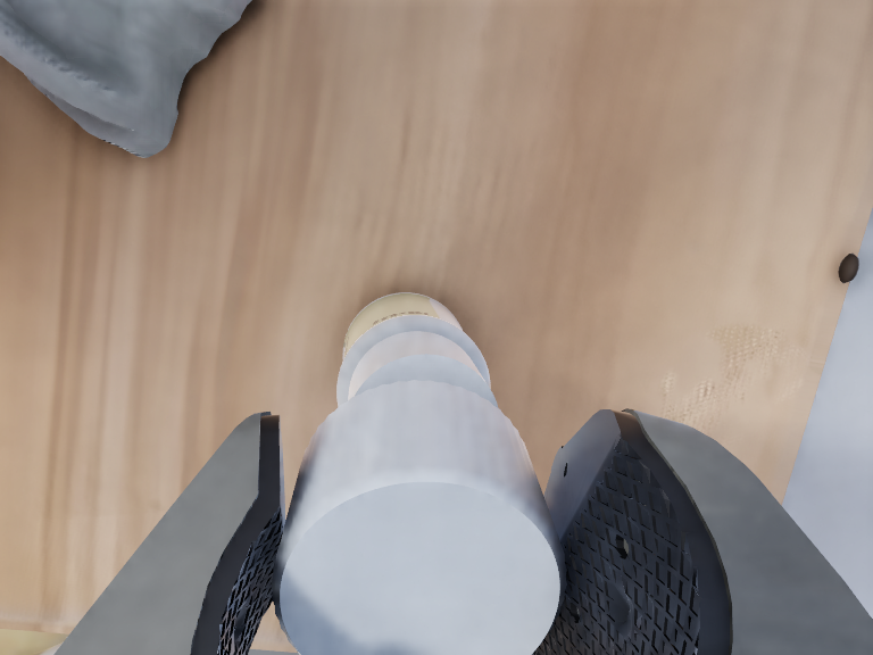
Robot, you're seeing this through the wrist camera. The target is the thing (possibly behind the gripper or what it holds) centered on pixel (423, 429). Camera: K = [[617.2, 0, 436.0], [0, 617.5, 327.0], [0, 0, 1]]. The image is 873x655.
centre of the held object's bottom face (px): [416, 484]
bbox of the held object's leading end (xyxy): [299, 379, 531, 577]
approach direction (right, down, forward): [-0.11, -0.20, 0.97]
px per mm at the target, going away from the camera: 4.6
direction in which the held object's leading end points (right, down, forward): [-0.06, -0.35, 0.94]
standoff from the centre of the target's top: 29.0 mm
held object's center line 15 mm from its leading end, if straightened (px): [424, 534]
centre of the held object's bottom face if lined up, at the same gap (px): [440, 495]
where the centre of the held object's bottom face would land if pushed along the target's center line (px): [405, 421]
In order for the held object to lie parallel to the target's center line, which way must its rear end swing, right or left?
right
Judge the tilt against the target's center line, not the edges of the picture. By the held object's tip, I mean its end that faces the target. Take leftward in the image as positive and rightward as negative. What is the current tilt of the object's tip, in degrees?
-4°
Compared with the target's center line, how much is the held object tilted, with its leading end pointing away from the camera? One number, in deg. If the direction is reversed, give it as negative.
-8
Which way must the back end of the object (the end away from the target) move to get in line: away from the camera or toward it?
Toward it
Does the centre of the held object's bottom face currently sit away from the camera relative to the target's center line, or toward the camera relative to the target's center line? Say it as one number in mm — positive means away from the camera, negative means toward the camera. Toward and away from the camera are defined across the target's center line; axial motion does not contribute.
-2.7
